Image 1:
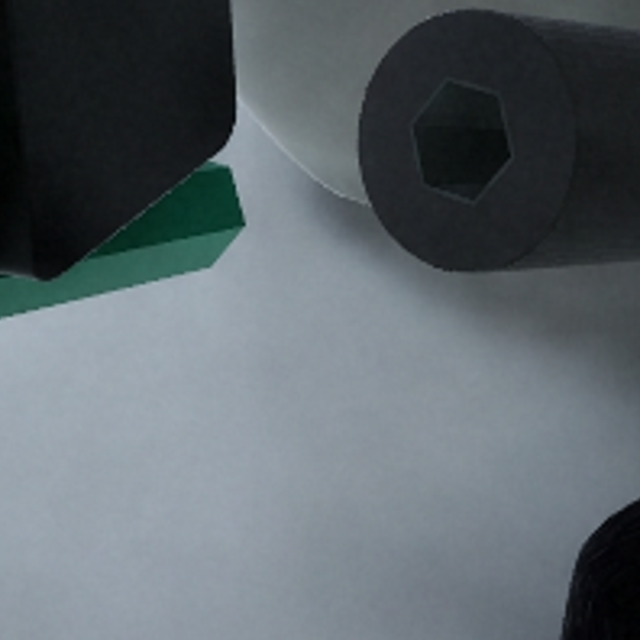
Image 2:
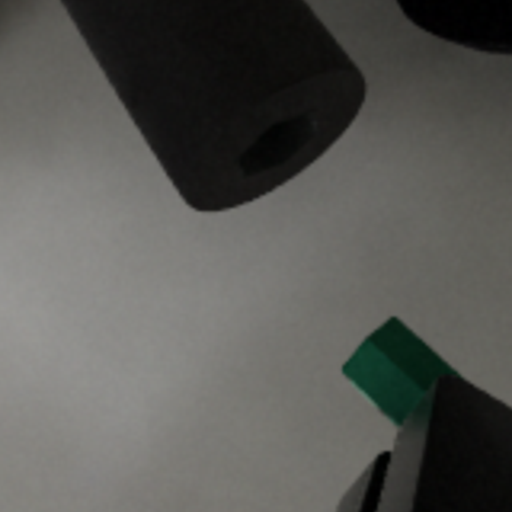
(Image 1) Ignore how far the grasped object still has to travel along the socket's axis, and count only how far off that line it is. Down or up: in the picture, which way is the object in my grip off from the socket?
down

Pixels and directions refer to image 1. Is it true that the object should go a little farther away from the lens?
No

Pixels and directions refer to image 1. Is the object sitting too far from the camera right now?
Yes

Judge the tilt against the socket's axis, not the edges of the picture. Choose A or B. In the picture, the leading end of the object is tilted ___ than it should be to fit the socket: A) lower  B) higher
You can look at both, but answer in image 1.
B

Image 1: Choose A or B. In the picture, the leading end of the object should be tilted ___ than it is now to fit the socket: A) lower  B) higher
A

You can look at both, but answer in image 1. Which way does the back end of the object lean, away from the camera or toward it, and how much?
Toward the camera, 10 degrees.

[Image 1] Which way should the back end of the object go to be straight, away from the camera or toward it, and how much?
Away from the camera, 10 degrees.

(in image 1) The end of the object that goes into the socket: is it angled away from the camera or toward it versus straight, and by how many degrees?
Away from the camera, 10°
